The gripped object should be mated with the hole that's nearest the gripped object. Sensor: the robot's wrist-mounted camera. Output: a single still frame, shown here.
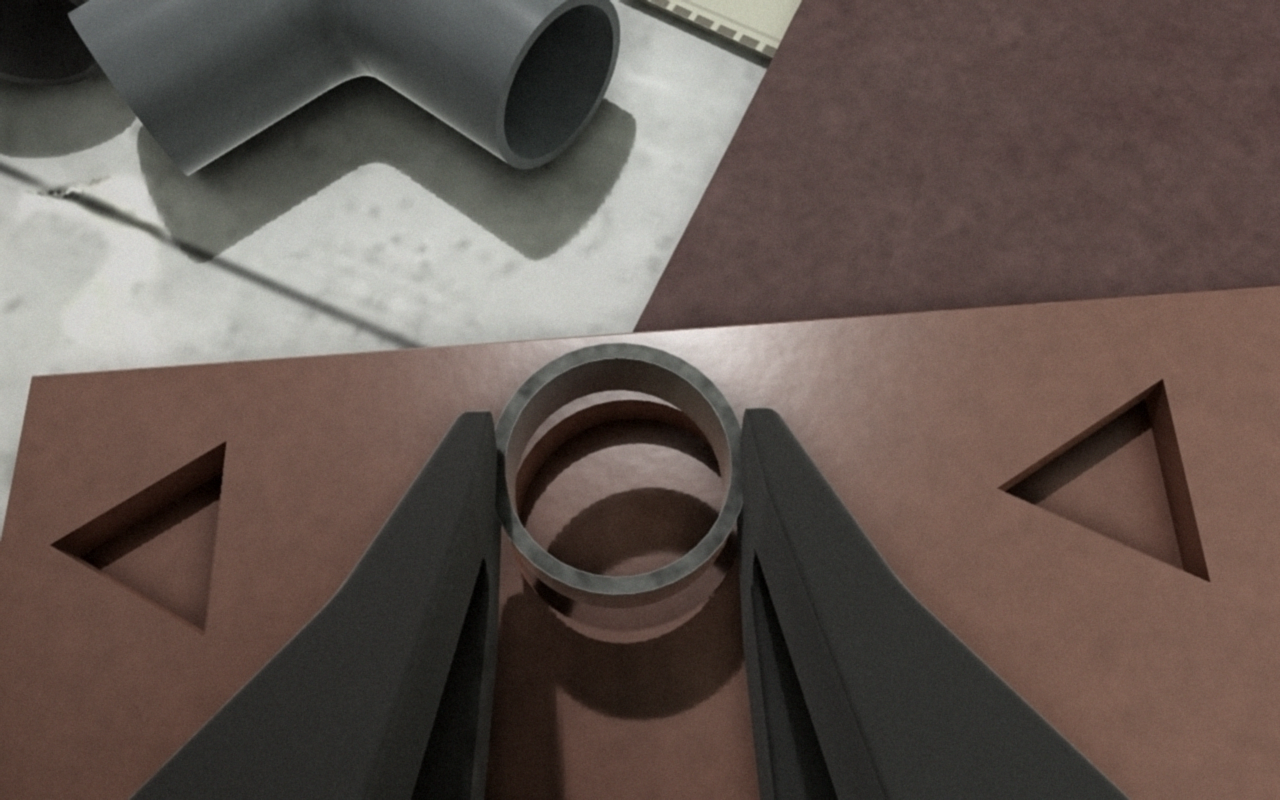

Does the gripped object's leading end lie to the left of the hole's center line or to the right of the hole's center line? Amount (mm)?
0.2 mm right

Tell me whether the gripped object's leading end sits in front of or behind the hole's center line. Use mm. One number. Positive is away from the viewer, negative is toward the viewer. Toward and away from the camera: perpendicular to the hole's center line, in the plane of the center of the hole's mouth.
0.1

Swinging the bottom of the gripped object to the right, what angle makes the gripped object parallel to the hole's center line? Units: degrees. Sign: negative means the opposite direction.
4.3

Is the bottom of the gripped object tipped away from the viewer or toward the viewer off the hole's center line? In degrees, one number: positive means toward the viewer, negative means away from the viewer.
-5.7

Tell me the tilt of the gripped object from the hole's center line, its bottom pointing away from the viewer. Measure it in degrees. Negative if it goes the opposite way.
5.7

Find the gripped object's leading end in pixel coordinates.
(618, 488)

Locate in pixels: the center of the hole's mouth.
(625, 510)

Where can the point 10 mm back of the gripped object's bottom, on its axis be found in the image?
(618, 466)

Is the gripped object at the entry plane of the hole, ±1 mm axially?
no

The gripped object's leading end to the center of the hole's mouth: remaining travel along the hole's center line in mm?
8.5 mm

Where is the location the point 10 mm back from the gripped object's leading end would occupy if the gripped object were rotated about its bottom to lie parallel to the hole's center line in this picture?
(608, 460)

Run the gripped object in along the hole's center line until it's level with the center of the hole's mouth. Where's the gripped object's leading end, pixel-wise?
(626, 509)

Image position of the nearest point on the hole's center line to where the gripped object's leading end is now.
(617, 489)
